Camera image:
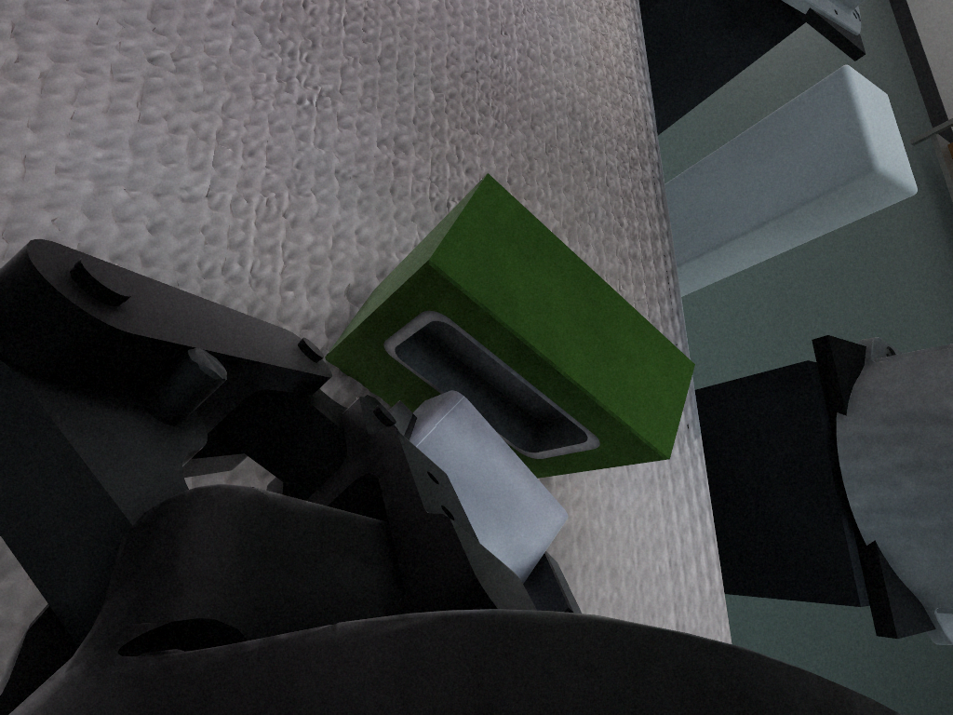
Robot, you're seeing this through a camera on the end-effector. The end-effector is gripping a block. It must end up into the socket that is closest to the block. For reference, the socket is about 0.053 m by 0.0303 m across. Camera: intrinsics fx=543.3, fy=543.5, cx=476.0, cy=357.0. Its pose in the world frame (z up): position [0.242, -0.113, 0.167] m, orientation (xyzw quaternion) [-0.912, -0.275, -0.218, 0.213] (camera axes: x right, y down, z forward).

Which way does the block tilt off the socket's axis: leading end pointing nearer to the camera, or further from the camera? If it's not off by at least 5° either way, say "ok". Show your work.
Leading end at (493, 458)
10 mm back along its center line: (472, 484)
If it were straight, that would be at (479, 489)
The difference has a component of 0.2 px nearer to the camera
At about 1.17 px/mm, that's 0.2 / 1.17 = 0.2 mm
Its back end leans asin(0.2 / 10) = 1° that way, so its leading end points further from the camera
Answer: ok
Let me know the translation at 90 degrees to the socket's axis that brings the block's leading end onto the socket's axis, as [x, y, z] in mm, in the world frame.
[-15.2, 0.0, 12.2]
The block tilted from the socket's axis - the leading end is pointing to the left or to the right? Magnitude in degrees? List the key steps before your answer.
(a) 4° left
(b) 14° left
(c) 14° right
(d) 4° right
Leading end at (493, 458)
10 mm back along its center line: (472, 484)
If it were straight, that would be at (479, 489)
The difference has a component of 8.5 px to the left
At about 3.6 px/mm, that's 8.5 / 3.6 = 2.4 mm
Its back end leans asin(2.4 / 10) = 14° that way, so its leading end points to the right
Answer: c
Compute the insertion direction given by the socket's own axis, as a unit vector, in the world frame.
[0.00, 1.00, 0.00]
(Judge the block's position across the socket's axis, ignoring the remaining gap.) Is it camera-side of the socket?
No.
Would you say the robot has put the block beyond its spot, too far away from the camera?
Yes
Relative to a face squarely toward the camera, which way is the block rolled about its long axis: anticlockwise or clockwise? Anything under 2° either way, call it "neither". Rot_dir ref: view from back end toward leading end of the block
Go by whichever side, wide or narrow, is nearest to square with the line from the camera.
Clockwise
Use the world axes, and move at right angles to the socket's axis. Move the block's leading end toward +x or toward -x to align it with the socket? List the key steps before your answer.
Move to the right ≈ -8.8 mm, along [0.91, 0.00, 0.41]
Move further from the camera ≈ -17.4 mm, along [0.41, 0.00, -0.91]
x: -8.8 × 0.91 + -17.4 × 0.41 = -15.1 mm
Answer: -x
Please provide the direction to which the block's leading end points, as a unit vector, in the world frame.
[0.22, 0.97, 0.08]
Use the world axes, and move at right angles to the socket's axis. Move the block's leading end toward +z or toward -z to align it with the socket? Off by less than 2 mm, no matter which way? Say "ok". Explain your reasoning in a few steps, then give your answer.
Move to the right ≈ -8.8 mm, along [0.91, 0.00, 0.41]
Move further from the camera ≈ -17.4 mm, along [0.41, 0.00, -0.91]
z: -8.8 × 0.41 + -17.4 × -0.91 = 12.2 mm
Answer: +z
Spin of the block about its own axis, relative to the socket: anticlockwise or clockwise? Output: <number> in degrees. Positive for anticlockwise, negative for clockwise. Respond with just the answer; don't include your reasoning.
1
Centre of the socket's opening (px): (489, 394)
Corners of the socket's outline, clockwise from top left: (389, 351), (439, 315), (595, 440), (527, 454)
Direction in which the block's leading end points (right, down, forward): [0.61, -0.63, 0.49]
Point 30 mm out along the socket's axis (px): (439, 492)
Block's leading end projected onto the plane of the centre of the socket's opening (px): (505, 432)
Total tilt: 14°
